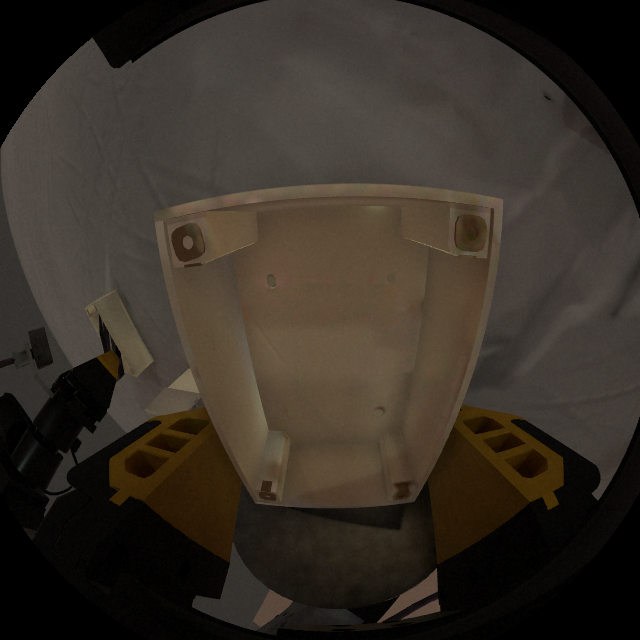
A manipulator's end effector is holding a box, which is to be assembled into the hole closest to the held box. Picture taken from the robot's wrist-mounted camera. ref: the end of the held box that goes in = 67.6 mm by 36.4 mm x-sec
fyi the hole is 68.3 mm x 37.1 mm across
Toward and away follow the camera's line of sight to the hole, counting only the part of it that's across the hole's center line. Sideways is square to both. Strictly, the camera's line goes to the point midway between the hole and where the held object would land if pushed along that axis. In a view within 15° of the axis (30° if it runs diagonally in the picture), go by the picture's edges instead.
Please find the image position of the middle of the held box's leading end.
(334, 473)

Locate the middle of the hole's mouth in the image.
(338, 485)

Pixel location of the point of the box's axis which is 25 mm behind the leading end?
(334, 444)

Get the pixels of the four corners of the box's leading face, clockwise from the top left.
(268, 441), (400, 439), (413, 501), (255, 503)

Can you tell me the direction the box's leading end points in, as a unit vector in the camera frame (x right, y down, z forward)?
[0.05, 0.89, 0.45]

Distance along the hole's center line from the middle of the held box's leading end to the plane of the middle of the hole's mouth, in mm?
14.0 mm

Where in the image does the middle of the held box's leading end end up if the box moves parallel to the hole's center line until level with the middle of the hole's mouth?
(342, 485)

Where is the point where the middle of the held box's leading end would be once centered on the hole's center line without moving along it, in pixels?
(331, 473)

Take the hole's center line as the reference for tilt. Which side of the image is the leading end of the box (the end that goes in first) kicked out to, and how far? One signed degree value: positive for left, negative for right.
13°

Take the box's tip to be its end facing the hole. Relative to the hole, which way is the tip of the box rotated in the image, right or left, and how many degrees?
Left, 13 degrees

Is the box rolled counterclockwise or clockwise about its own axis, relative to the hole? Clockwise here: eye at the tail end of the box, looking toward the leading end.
Counterclockwise

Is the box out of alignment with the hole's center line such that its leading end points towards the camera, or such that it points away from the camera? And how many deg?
7° away
